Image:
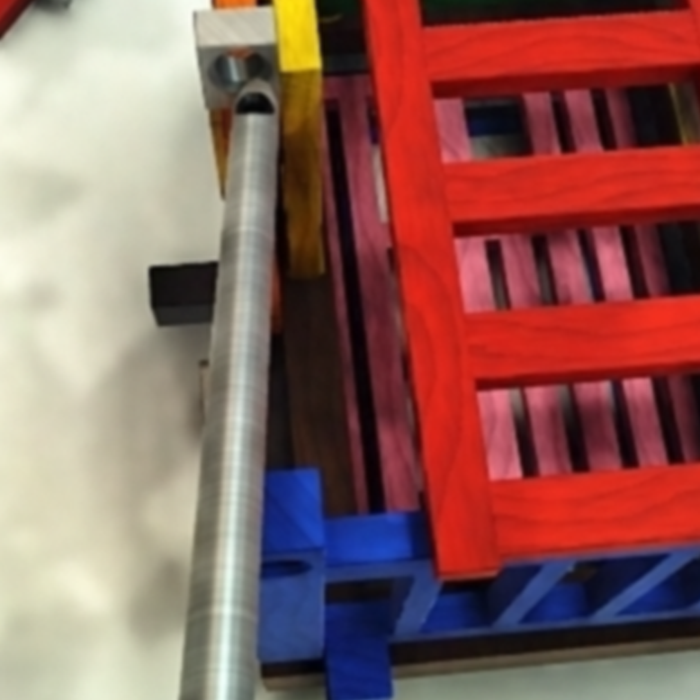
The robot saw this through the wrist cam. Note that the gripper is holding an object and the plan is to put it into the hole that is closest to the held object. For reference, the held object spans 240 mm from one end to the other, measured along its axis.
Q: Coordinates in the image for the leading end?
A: (257, 89)
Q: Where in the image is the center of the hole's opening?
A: (239, 71)
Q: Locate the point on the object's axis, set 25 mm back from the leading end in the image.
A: (251, 177)
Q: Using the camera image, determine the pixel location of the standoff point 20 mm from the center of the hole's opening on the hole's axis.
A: (247, 168)
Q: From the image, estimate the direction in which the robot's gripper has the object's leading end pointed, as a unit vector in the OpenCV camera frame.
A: [-0.01, -0.76, 0.65]
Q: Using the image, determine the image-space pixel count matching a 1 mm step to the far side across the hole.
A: 3.7
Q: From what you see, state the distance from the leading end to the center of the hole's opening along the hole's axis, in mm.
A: 4.1
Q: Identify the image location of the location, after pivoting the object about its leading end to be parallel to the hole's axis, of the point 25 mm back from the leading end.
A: (267, 213)
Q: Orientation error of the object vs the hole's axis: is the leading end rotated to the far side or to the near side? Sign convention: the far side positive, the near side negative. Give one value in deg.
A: +20
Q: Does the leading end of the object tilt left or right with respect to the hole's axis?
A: Right
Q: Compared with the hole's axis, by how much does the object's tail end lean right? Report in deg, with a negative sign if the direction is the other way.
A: -5
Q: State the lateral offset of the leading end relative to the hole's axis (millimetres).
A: 2.9
